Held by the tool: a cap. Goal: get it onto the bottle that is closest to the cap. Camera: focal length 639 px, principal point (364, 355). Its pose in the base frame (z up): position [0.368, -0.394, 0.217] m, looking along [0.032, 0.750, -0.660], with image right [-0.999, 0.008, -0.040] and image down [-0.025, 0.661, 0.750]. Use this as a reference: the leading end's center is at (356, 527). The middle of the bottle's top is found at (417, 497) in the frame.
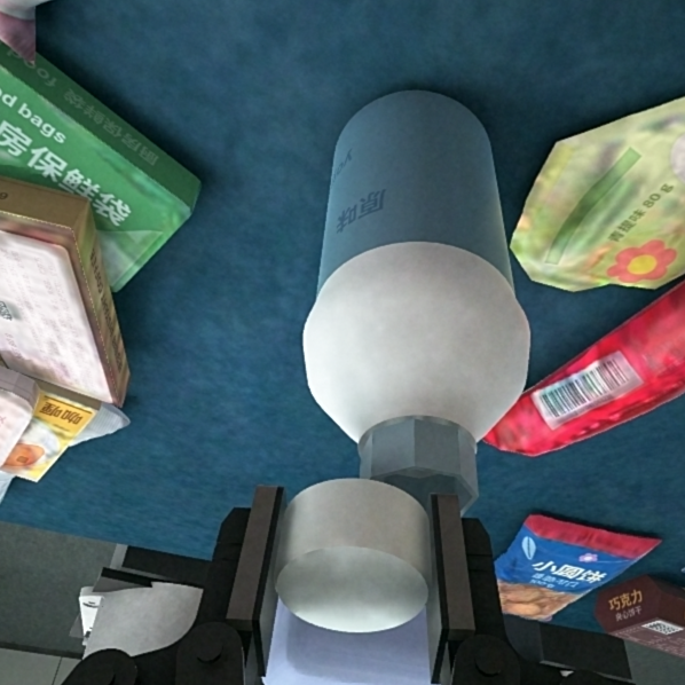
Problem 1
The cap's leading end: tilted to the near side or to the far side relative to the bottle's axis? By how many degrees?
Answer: far side, 11 degrees
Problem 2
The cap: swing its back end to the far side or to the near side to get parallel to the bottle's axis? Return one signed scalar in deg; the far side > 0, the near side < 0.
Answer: 11
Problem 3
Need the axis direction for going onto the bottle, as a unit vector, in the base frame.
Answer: [0.00, 0.00, -1.00]
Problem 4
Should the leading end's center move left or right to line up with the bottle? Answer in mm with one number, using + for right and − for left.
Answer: 15.2
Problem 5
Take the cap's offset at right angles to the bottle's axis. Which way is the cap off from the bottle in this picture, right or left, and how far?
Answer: Left, 15.2 mm
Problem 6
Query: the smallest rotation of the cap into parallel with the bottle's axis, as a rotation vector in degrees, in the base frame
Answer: [-11, 0, 0]
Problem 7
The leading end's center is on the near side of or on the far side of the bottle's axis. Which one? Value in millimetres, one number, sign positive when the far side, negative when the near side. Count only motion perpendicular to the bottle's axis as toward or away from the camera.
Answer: -0.9
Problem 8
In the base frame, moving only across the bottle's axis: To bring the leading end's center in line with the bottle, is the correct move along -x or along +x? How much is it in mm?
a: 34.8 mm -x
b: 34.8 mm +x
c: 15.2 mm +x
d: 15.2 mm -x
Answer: d
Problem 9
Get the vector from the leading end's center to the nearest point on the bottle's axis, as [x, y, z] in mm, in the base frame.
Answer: [-15.2, 0.7, 0.0]
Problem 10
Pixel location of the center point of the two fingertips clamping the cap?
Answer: (355, 531)
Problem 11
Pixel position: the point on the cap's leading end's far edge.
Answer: (357, 570)
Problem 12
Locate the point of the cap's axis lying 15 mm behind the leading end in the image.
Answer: (352, 582)
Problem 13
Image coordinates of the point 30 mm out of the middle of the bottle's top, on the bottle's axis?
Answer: (419, 618)
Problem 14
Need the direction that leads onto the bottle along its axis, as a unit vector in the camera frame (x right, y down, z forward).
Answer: [0.04, -0.75, 0.66]
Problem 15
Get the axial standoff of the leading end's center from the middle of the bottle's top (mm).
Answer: 9.0 mm
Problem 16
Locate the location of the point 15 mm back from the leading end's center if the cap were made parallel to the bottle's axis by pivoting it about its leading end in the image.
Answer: (353, 588)
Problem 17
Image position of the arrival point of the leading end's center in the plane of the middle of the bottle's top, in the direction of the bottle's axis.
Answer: (358, 494)
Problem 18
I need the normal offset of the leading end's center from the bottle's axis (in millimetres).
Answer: 15.2 mm
